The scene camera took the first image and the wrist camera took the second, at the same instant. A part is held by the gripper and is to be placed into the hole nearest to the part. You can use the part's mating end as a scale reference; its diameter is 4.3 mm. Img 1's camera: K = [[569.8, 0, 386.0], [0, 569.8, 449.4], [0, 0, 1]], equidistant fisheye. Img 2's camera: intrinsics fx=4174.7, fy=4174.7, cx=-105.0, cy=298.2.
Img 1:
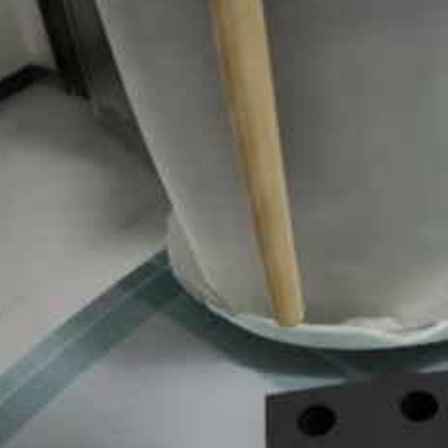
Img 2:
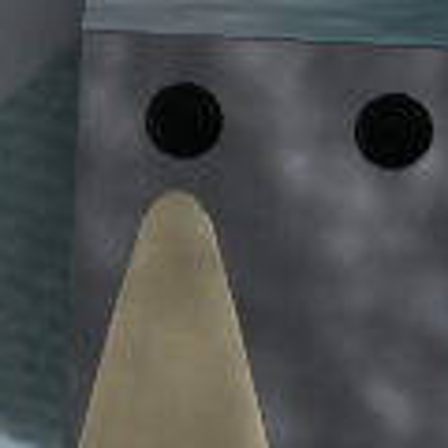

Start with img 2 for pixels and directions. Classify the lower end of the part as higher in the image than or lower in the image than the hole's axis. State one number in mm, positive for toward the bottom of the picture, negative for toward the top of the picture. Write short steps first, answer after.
Leading end at (176, 215), hole at (184, 120)
Gap along the axis ≈ 20.9 mm
Pushed straight in, it lands at (179, 141)
Its miss has a component of 20.8 px toward the bottom of the picture
Scale that way ≈ 13.47 px/mm
Offset = 20.8 / 13.47 = 1.5 mm
=> +1.5

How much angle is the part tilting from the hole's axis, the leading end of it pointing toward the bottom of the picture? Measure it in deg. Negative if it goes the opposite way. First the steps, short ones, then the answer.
Leading end at (176, 215)
50 mm back along its center line: (176, 253)
If it were straight, that would be at (166, 444)
The difference has a component of 185.4 px toward the top of the picture
At about 17.17 px/mm, that's 185.4 / 17.17 = 10.8 mm
Its rear end leans asin(10.8 / 50) = 12° that way, so its leading end points toward the bottom of the picture
=> +12

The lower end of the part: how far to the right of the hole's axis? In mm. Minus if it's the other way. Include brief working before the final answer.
Leading end at (176, 215), hole at (184, 120)
Gap along the axis ≈ 20.9 mm
Pushed straight in, it lands at (179, 141)
Its miss has a component of 3.9 px to the left
Scale that way ≈ 13.88 px/mm
Offset = 3.9 / 13.88 = 0.3 mm
=> -0.3
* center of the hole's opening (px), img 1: (316, 420)
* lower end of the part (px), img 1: (290, 323)
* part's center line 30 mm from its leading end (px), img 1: (244, 59)
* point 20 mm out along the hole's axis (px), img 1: (293, 319)
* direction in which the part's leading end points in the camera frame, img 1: [0.07, 0.72, 0.70]
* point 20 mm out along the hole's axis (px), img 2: (181, 190)
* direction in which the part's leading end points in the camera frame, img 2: [0.07, -0.06, 1.00]
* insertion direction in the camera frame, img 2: [0.08, -0.28, 0.96]
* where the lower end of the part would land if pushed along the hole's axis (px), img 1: (315, 428)
